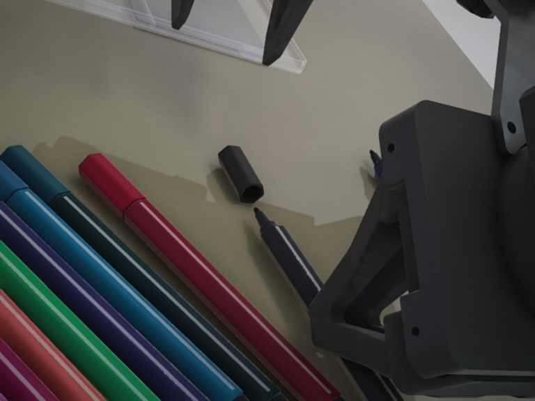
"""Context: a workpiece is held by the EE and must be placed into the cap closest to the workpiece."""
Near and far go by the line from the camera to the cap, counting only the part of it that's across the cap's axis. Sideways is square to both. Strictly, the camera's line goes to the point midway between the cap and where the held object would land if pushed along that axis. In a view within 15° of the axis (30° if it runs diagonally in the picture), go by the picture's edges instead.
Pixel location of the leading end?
(254, 207)
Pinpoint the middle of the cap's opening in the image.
(251, 193)
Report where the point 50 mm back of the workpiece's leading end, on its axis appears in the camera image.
(310, 290)
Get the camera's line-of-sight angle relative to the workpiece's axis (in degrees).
45 degrees
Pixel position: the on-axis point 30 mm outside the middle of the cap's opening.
(280, 243)
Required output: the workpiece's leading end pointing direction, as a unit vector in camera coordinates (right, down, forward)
[-0.40, -0.58, 0.71]
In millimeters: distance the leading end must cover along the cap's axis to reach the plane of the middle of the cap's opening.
9.6 mm
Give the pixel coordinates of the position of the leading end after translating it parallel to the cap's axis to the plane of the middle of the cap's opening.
(245, 192)
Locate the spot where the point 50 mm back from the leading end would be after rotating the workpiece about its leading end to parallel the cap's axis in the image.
(305, 296)
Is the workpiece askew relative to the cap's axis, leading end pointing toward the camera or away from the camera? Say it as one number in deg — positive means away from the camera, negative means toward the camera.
2
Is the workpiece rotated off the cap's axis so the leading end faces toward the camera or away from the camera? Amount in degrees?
away, 2 degrees
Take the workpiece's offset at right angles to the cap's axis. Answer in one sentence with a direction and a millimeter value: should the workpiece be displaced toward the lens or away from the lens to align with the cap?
It should be displaced 2.3 mm away from the lens.
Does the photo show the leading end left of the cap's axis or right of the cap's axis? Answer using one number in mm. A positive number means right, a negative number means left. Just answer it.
-1.8
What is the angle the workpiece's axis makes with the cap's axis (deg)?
4 degrees
